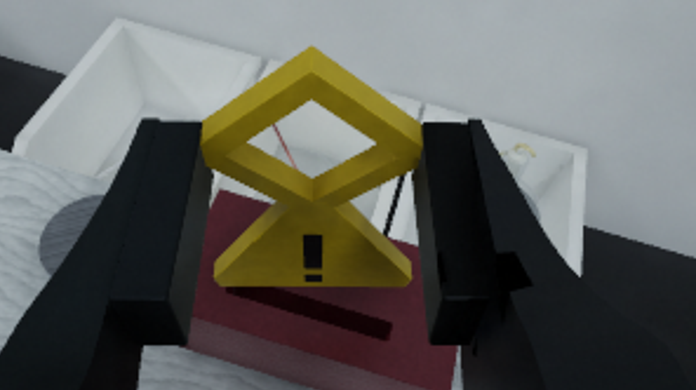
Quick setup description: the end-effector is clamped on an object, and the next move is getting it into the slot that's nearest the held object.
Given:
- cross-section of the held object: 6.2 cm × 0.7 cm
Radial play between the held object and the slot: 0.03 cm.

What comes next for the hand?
Swing the object's tail end 3° right and 3° away from the camera, pivoting on its leading end. Turn it 16° clockwise, as seen from its tail end. Move the object 2.8 mm away from the camera. Then slide it straight in.
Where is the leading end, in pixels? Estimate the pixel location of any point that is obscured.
(313, 277)
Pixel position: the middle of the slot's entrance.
(308, 307)
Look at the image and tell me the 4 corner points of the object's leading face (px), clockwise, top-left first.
(220, 267), (405, 267), (407, 287), (218, 287)
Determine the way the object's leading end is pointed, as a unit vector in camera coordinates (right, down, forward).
[-0.03, 0.55, 0.84]
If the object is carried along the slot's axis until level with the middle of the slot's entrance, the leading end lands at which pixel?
(308, 314)
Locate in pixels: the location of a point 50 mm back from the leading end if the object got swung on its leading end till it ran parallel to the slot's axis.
(325, 189)
